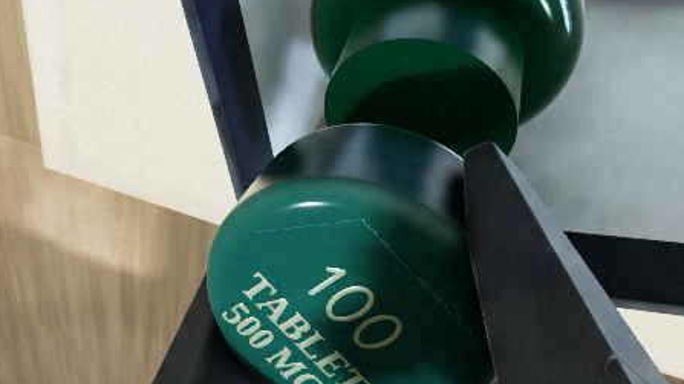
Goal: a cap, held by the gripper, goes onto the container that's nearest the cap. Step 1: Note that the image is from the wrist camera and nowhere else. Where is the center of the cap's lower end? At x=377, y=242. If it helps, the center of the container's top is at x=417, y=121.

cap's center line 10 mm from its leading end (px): x=360, y=284
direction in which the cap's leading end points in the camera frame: [0.31, -0.44, 0.84]
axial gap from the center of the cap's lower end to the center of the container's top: 20.2 mm
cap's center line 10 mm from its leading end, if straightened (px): x=362, y=296
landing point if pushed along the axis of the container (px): x=401, y=153

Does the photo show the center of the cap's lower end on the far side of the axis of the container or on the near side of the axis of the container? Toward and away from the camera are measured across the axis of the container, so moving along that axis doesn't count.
far side

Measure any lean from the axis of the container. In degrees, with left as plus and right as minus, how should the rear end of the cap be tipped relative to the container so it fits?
-4°

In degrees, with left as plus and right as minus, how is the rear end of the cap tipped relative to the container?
+4°

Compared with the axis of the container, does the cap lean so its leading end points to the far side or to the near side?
far side

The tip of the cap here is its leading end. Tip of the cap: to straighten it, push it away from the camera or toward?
Toward
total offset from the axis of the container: 7.8 mm
